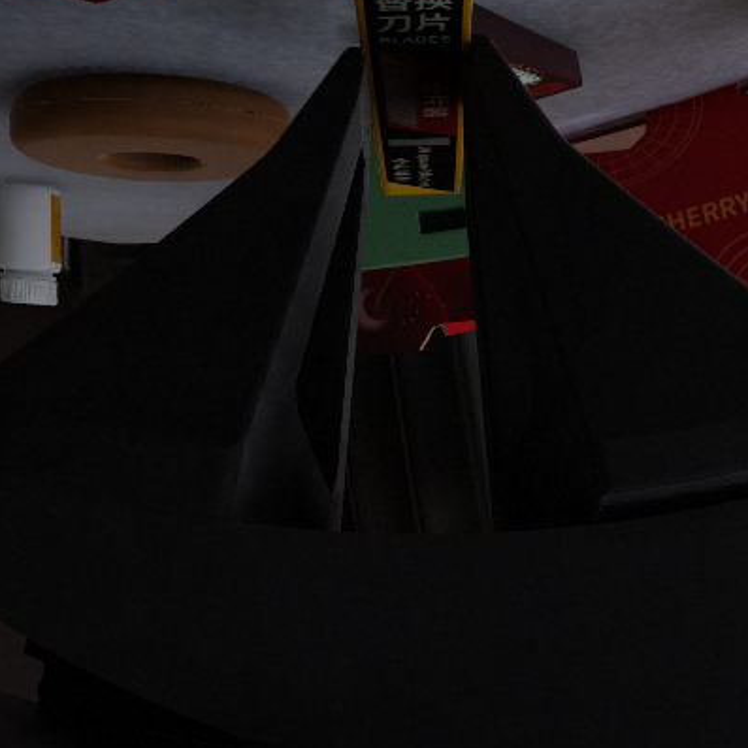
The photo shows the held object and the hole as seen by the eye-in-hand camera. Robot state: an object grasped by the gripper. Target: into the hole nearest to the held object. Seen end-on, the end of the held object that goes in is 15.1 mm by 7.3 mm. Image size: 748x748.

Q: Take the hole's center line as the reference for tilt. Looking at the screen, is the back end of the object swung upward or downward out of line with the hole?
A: upward
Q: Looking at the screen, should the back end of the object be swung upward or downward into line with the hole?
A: downward
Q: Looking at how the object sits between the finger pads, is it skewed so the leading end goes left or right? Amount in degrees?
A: right, 1.1°
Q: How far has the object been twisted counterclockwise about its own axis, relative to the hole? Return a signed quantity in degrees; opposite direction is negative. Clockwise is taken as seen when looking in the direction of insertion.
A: -6.0
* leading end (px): (421, 179)
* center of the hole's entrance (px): (441, 219)
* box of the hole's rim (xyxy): [416, 204, 467, 234]
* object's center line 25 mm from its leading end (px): (418, 123)
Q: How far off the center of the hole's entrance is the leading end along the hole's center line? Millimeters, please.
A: Hard to tell when looking along the axis: roughly 96 to 124 mm. A look from the side would help.
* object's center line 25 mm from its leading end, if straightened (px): (412, 160)
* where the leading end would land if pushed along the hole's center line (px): (442, 221)
